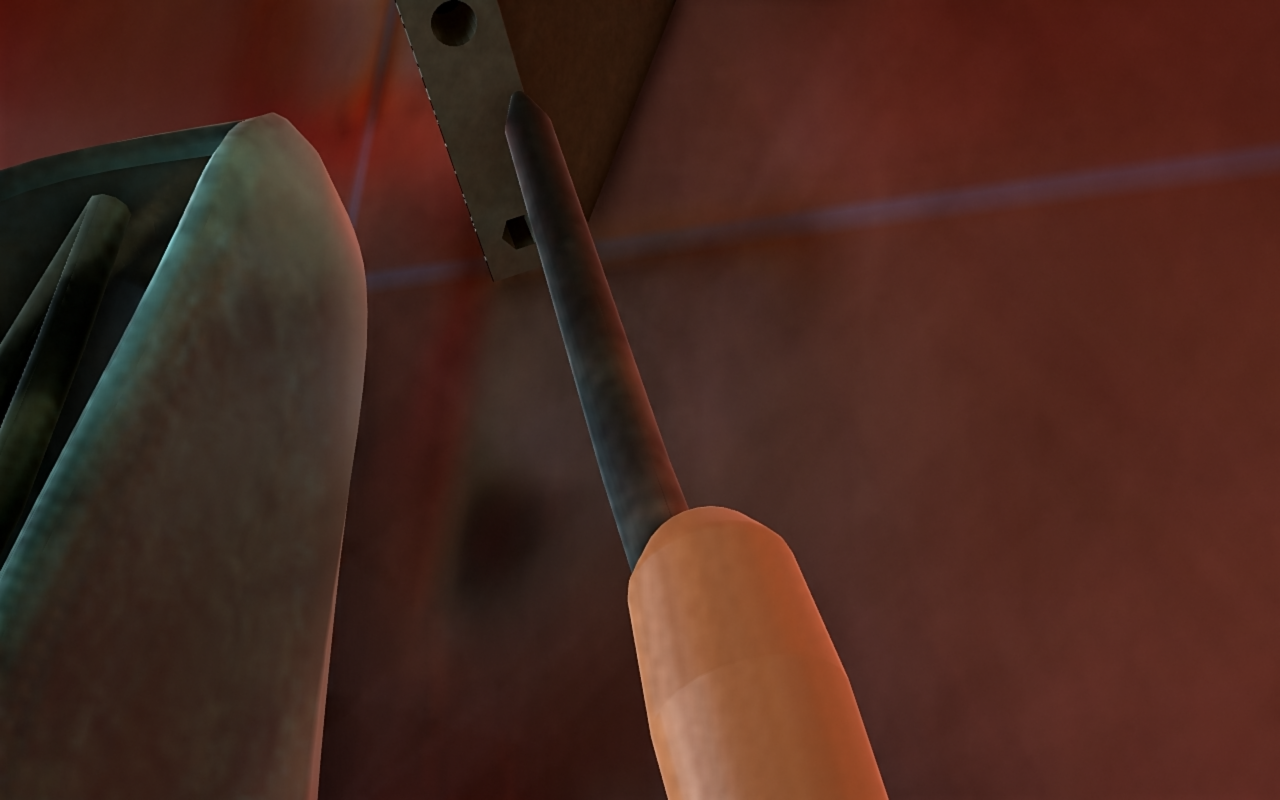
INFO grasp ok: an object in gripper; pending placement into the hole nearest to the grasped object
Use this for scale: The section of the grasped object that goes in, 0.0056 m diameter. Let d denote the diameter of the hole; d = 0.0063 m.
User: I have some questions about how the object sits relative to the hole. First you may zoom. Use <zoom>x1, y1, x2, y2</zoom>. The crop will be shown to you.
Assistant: <zoom>260, 0, 620, 360</zoom>
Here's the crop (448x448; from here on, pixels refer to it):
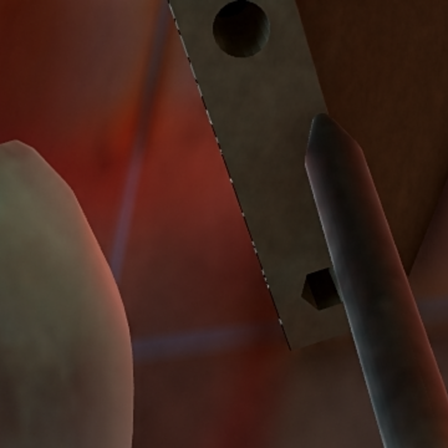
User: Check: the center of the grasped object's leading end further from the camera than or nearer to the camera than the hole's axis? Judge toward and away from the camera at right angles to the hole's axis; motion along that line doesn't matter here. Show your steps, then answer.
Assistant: Leading end at (322, 122), hole at (241, 29)
Gap along the axis ≈ 23.5 mm
Pushed straight in, it lands at (284, 45)
Its miss has a component of 32.2 px further from the camera
Scale that way ≈ 9.07 px/mm
Offset = 32.2 / 9.07 = 3.6 mm
Final answer: further
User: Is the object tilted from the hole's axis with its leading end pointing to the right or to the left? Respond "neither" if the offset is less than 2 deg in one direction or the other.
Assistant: right
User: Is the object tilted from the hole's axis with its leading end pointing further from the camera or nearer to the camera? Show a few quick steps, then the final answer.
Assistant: Leading end at (322, 122)
30 mm back along its center line: (370, 288)
If it were straight, that would be at (389, 256)
The difference has a component of 22.2 px further from the camera
At about 10.75 px/mm, that's 22.2 / 10.75 = 2.1 mm
Its rear end leans asin(2.1 / 30) = 4° that way, so its leading end points nearer to the camera
Final answer: nearer
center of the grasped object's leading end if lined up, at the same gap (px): (274, 105)
